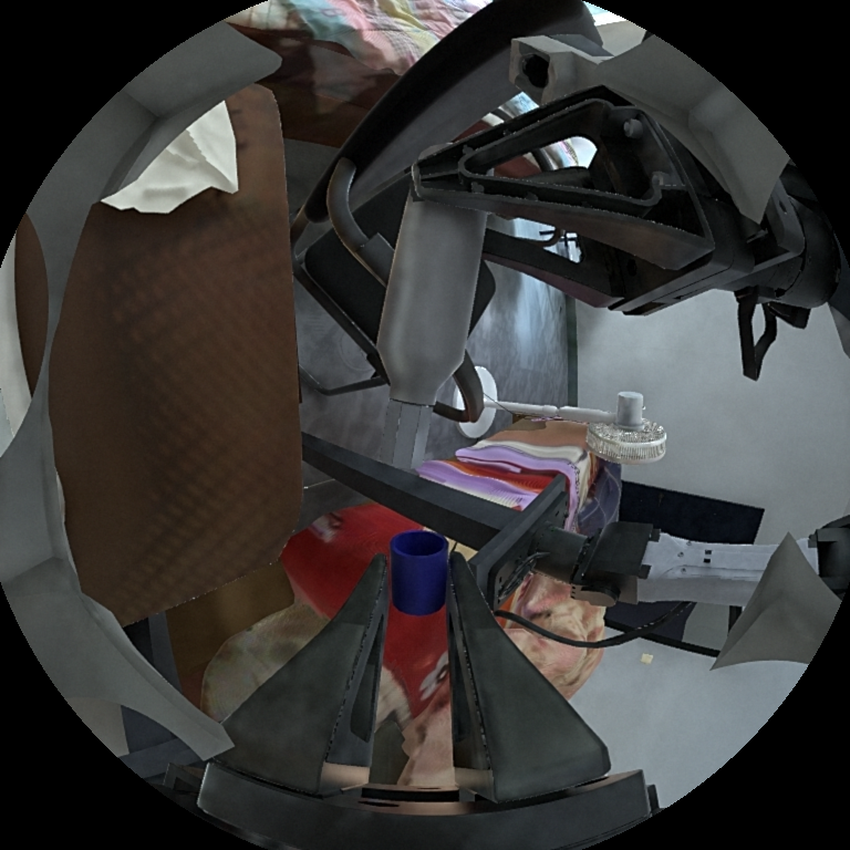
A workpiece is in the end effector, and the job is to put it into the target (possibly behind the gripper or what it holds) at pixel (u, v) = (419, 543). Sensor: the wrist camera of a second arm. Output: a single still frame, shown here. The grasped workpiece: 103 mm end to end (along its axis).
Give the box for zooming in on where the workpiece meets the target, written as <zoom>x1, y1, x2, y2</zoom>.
<zoom>260, 340, 560, 640</zoom>
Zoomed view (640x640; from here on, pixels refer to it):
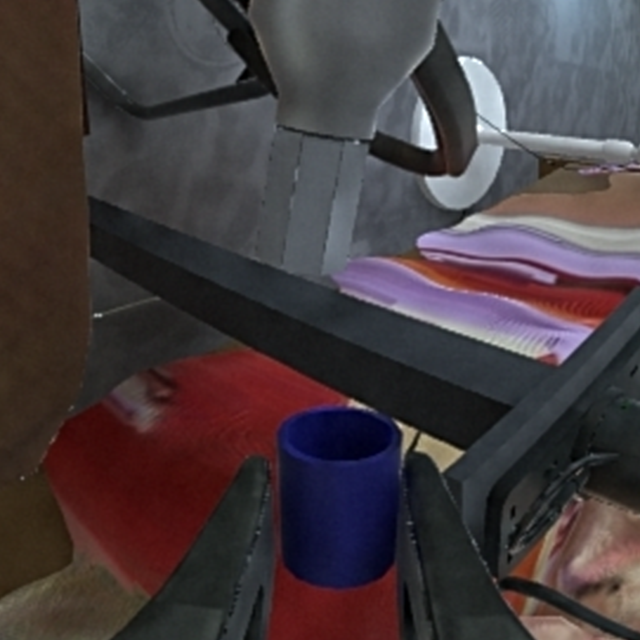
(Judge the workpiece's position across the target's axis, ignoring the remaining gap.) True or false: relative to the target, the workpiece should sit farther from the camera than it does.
False
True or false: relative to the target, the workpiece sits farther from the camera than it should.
True
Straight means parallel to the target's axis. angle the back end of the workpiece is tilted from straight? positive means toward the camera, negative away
+3°
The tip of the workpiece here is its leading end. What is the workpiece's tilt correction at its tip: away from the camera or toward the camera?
The tip needs 3° toward the camera.
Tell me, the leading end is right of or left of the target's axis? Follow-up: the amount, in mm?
left, 5.8 mm
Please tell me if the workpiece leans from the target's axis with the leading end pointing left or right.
left
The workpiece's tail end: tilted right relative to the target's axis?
yes
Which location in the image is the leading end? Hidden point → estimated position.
[300, 259]
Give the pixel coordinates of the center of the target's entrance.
[340, 434]
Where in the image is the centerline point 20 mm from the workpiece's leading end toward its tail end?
[323, 121]
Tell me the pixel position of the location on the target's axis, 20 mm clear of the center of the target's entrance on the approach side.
[342, 300]
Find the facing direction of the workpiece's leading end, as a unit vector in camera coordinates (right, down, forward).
[-0.18, 0.97, 0.16]
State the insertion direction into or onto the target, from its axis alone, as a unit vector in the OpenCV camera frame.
[-0.02, 0.99, 0.12]
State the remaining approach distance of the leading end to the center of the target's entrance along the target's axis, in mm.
23.5 mm
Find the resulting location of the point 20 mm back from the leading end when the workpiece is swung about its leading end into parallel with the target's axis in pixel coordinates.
[301, 118]
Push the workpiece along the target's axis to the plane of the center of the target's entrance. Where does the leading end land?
[300, 407]
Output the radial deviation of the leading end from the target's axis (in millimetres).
10.3 mm
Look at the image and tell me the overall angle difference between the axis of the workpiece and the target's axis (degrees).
9°
